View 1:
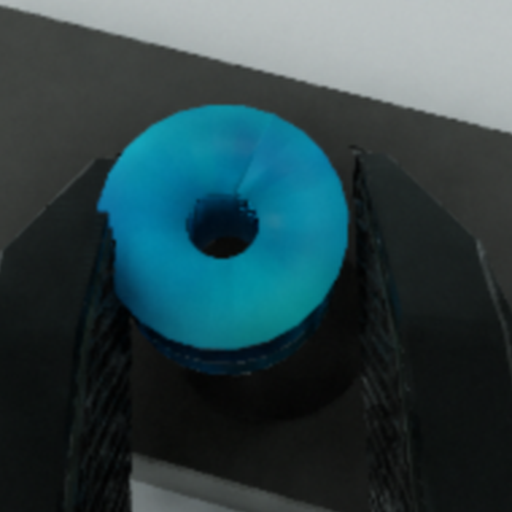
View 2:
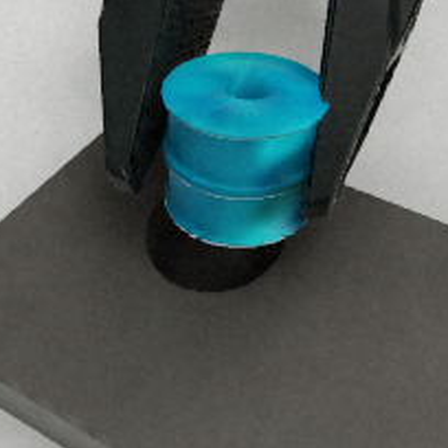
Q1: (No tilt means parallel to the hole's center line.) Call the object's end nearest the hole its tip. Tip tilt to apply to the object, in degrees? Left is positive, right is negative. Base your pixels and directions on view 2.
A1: -2°

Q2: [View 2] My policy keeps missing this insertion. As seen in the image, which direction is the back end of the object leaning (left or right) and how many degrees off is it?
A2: Right, 2 degrees

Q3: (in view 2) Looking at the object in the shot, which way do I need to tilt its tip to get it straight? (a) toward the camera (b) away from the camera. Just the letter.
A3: b

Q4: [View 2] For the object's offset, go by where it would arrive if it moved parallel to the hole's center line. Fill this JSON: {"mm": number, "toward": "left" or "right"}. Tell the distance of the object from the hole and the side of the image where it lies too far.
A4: {"mm": 3.5, "toward": "right"}

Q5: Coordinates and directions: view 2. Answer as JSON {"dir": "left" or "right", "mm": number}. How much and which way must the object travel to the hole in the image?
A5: {"dir": "left", "mm": 3.5}

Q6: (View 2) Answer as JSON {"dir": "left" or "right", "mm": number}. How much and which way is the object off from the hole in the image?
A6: {"dir": "right", "mm": 3.5}

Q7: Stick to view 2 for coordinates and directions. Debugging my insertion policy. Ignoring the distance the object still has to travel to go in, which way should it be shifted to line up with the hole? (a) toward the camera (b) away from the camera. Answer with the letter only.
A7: b

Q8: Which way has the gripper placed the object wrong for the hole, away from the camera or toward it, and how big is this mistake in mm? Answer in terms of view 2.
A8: Toward the camera, 2.4 mm.

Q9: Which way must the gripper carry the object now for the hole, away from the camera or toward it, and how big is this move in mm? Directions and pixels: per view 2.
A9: Away from the camera, 2.4 mm.
